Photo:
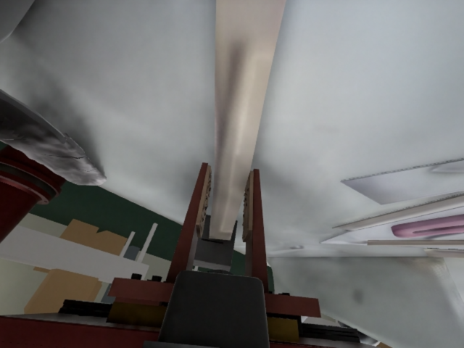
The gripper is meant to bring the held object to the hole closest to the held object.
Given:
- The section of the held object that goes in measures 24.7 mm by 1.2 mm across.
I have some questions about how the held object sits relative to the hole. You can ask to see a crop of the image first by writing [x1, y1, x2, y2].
[170, 160, 270, 260]
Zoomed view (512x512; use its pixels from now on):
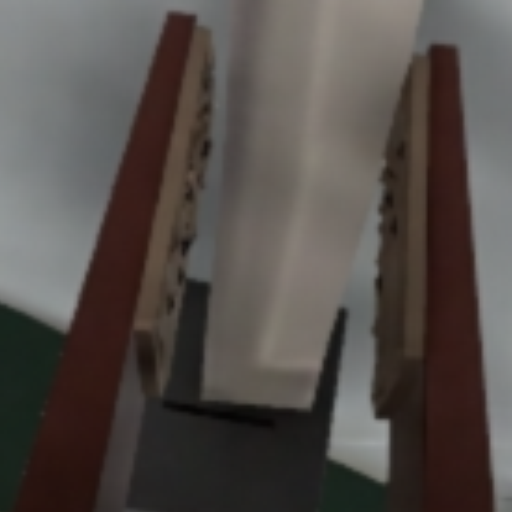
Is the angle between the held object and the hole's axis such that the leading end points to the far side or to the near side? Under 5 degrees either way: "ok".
ok
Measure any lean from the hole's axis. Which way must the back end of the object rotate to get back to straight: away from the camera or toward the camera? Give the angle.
Toward the camera, 1.8°
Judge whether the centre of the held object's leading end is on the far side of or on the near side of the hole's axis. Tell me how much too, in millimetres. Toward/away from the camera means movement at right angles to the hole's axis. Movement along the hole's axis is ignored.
2.7 mm to the far side
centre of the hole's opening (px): (218, 414)
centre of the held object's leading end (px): (256, 402)
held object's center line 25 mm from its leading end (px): (262, 360)
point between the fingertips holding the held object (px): (305, 87)
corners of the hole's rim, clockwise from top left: (164, 400), (274, 420), (273, 428), (161, 408)
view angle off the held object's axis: 19.4 degrees
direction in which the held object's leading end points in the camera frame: [-0.10, 0.62, 0.77]
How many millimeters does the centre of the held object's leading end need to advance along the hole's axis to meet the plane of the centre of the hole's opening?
Hard to tell from this far: roughly 0 to 14 mm. A closer look would settle it.
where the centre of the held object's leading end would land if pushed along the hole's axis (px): (256, 403)
